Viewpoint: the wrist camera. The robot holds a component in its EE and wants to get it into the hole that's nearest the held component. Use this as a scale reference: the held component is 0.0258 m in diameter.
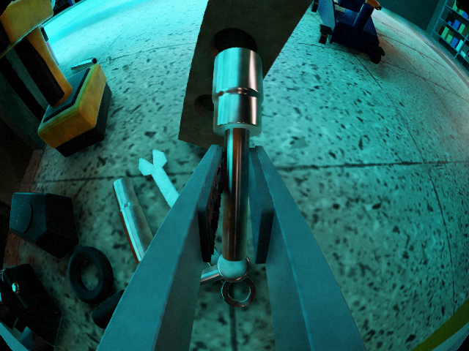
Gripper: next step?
Swing the component's rear end 15° to the left and 18° nearer to the camera, pivoting on its leading end. Move the component 5.3 mm to the left and 1.5 mm nearer to the camera. Then push it straight in.
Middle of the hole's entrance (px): [233, 49]
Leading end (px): [238, 61]
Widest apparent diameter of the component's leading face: 47 px
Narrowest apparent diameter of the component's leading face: 28 px
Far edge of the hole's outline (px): [226, 67]
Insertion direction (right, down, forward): [0.18, -0.88, 0.45]
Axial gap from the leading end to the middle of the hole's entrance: 9.8 mm
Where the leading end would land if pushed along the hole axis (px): [240, 54]
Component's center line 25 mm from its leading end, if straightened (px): [229, 87]
